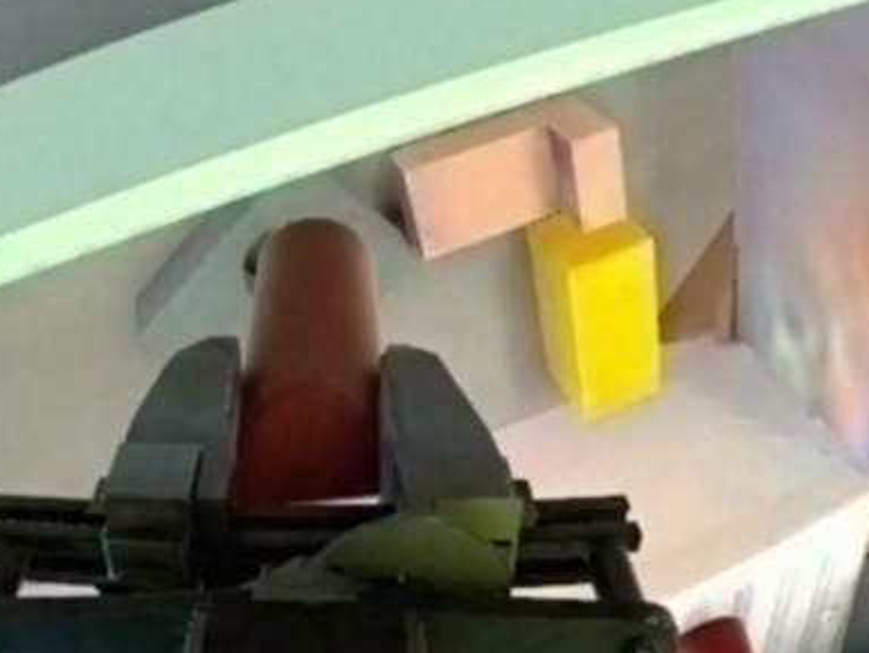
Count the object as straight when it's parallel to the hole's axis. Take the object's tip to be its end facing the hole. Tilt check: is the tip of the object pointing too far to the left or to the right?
right

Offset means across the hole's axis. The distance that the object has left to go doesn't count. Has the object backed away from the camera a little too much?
No
